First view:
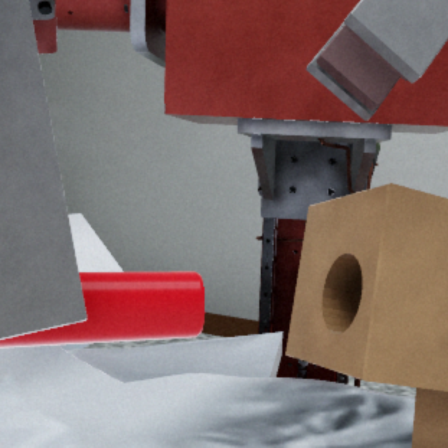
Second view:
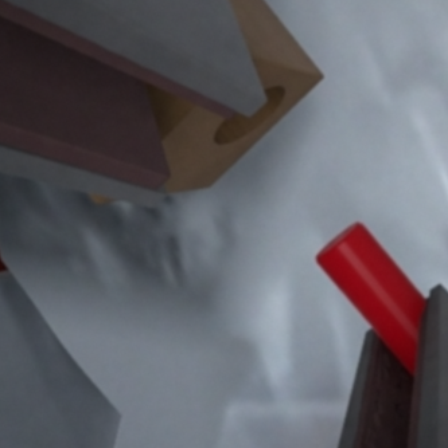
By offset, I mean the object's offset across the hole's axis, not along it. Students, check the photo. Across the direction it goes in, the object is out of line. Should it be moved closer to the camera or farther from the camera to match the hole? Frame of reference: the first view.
Closer
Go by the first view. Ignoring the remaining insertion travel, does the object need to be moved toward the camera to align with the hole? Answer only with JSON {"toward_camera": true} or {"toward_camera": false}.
{"toward_camera": true}
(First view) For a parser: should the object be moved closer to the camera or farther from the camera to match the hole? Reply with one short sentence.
It should be moved closer to the camera.
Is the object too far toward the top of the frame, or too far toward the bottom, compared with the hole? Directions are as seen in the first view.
Too far toward the bottom
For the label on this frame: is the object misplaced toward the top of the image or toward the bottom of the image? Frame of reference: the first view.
Bottom
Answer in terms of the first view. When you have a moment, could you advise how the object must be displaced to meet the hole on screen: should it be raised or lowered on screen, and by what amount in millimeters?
Raised, 8 mm
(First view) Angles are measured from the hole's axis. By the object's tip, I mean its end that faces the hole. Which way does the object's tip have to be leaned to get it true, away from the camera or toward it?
Away
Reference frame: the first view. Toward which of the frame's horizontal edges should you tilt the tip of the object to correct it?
Toward the bottom edge
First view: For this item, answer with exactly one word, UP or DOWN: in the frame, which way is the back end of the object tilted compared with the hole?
DOWN
